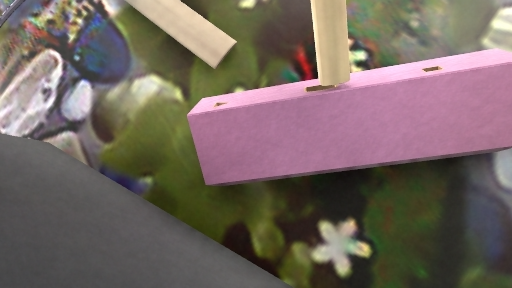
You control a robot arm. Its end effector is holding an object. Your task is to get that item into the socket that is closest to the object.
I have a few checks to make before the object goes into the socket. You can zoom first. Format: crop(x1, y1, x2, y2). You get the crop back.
crop(250, 0, 400, 150)
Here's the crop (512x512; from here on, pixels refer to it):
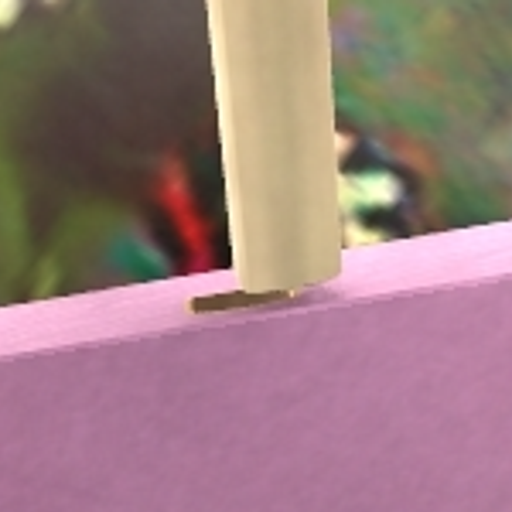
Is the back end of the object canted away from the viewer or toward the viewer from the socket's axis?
Toward
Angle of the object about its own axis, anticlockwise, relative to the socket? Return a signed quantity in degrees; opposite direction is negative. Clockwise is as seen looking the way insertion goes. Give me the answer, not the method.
6.0
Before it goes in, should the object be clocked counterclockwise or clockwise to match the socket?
clockwise
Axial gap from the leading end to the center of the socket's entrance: 2 mm
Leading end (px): [289, 280]
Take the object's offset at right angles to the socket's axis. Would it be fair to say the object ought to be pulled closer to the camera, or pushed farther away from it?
pushed
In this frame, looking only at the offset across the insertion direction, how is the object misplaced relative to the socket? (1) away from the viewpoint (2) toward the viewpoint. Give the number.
2
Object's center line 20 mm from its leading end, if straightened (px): [263, 66]
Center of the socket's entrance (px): [241, 298]
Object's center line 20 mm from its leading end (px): [271, 73]
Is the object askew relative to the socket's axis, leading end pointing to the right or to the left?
Left
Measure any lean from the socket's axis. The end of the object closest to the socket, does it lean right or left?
It leans left.
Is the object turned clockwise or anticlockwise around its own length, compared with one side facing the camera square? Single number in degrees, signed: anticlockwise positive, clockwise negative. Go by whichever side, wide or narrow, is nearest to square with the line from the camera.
9.7
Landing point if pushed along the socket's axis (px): [292, 301]
